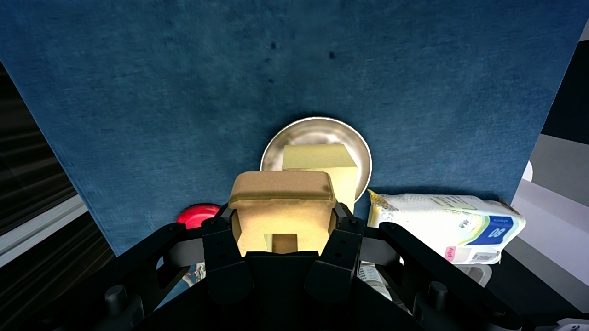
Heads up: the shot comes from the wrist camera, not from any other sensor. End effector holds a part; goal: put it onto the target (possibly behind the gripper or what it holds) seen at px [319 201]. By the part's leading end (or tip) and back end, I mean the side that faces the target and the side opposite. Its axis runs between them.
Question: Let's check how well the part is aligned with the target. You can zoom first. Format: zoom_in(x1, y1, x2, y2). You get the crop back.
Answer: zoom_in(130, 71, 390, 331)
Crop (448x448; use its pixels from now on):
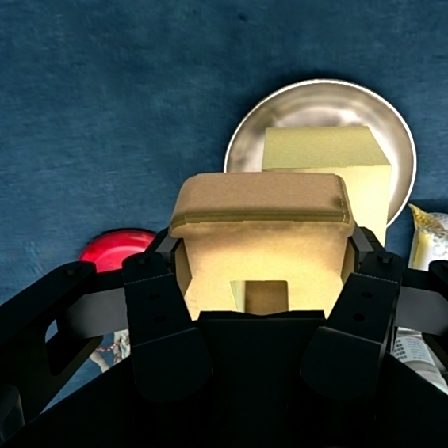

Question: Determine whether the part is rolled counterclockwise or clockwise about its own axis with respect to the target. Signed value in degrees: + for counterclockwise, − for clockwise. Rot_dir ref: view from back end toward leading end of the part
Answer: 0

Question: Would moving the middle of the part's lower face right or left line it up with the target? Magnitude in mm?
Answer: right, 34 mm

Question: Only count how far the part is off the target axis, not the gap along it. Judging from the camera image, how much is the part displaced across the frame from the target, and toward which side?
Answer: 34 mm toward the left

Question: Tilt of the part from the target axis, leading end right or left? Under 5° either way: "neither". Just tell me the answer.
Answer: neither

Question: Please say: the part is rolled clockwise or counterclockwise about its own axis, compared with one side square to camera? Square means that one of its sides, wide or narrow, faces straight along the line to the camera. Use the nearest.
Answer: counterclockwise

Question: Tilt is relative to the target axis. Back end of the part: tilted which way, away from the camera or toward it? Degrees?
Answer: Away from the camera, 13°

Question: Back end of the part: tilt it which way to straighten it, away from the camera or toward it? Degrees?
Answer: Toward the camera, 13°

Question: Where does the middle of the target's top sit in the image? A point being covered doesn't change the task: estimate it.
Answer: (325, 224)

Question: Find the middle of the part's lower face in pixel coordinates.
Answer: (264, 251)

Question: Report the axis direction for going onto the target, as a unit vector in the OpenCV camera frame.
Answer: [-0.02, -0.40, 0.92]

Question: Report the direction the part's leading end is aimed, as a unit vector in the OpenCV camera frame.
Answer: [-0.02, -0.60, 0.80]

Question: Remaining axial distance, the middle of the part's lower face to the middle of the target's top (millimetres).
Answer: 20 mm

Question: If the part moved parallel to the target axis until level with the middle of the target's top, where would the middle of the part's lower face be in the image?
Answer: (265, 229)
